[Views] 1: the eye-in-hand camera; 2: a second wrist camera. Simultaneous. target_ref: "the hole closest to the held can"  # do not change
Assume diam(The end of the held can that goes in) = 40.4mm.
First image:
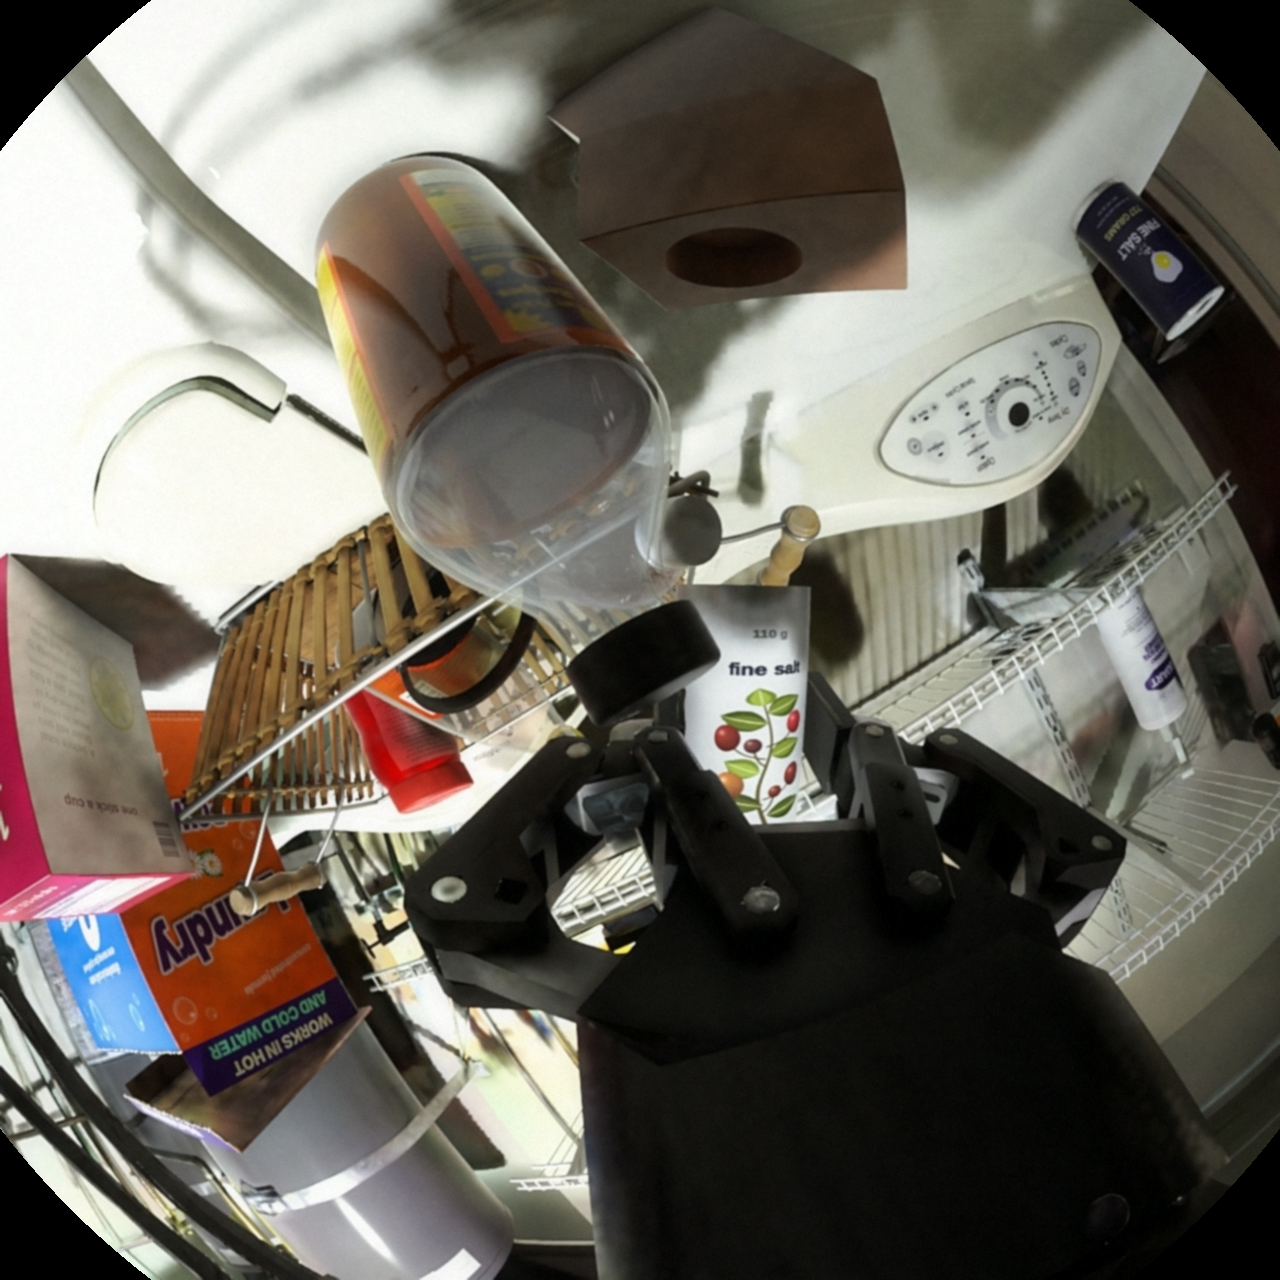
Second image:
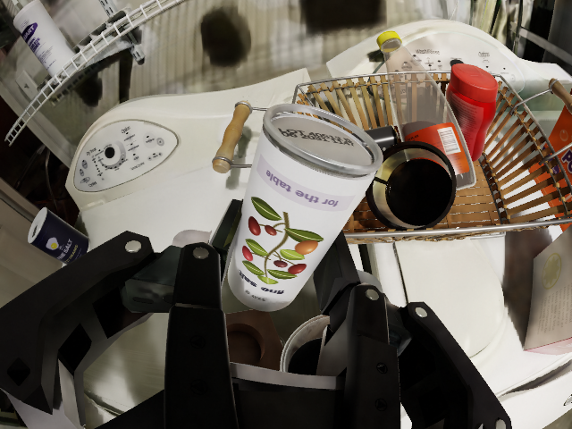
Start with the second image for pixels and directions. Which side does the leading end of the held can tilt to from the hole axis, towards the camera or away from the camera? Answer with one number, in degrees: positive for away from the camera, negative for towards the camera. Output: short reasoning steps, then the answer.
If it were straight, the held can would be seen about 38° from end-on
It's seen about 33° from end-on
Its rear end leans 38 - 33 = 5° towards the camera, so its leading end points away from the camera
=> 5
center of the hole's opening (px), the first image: (733, 260)
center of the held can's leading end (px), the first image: (743, 584)
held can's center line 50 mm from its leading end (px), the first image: (737, 746)
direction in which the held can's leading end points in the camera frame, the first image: [0.01, -0.99, -0.10]
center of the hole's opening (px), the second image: (240, 344)
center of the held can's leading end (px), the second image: (264, 278)
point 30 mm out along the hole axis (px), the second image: (245, 331)
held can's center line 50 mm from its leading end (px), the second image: (290, 215)
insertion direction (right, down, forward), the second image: [-0.26, 0.76, 0.60]
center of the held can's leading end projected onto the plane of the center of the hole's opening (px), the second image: (241, 344)
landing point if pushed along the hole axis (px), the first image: (732, 261)
